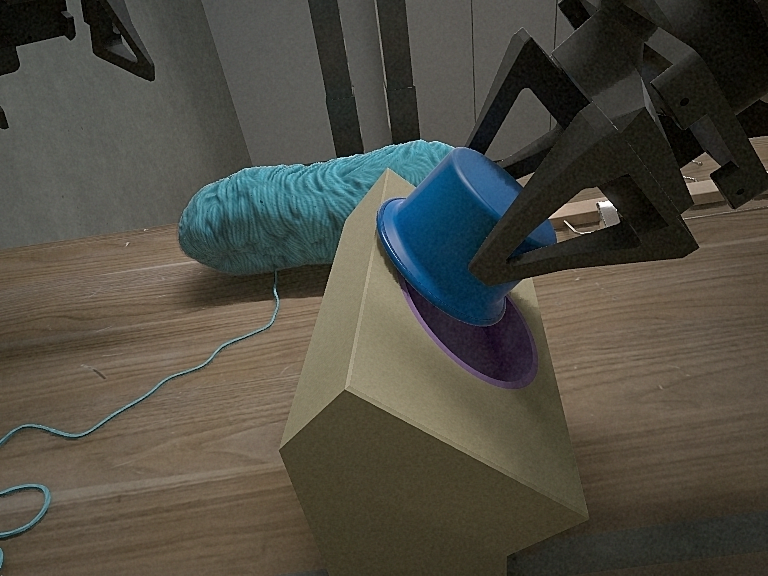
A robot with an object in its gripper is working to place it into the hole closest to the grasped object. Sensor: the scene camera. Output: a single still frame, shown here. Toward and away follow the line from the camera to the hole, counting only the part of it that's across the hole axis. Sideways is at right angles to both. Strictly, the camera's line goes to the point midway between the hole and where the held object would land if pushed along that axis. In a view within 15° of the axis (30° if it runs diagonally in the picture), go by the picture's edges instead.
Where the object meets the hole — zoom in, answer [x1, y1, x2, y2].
[230, 120, 600, 490]
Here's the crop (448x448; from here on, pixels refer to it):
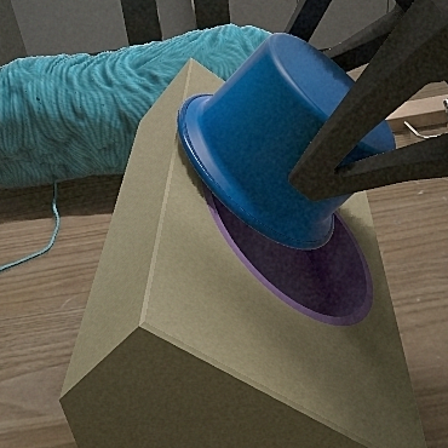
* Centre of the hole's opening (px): (291, 226)
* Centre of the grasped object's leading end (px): (256, 169)
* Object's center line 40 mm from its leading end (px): (324, 102)
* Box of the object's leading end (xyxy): [175, 97, 329, 251]
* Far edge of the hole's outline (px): (318, 195)
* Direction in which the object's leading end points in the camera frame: [-0.59, 0.61, 0.53]
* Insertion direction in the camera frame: [-0.58, 0.61, 0.54]
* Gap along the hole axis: 3.3 mm
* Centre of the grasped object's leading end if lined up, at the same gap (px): (296, 221)
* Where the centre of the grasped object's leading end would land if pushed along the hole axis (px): (251, 174)
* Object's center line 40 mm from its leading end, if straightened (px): (324, 102)
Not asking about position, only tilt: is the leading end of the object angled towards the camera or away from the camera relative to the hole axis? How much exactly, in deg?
Towards, 1°
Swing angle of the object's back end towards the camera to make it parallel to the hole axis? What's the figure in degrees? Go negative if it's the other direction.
+1
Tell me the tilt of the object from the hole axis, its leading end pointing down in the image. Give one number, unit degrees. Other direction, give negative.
0
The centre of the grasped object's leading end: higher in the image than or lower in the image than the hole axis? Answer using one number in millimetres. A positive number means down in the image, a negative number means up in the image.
-26.6
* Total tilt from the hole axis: 1°
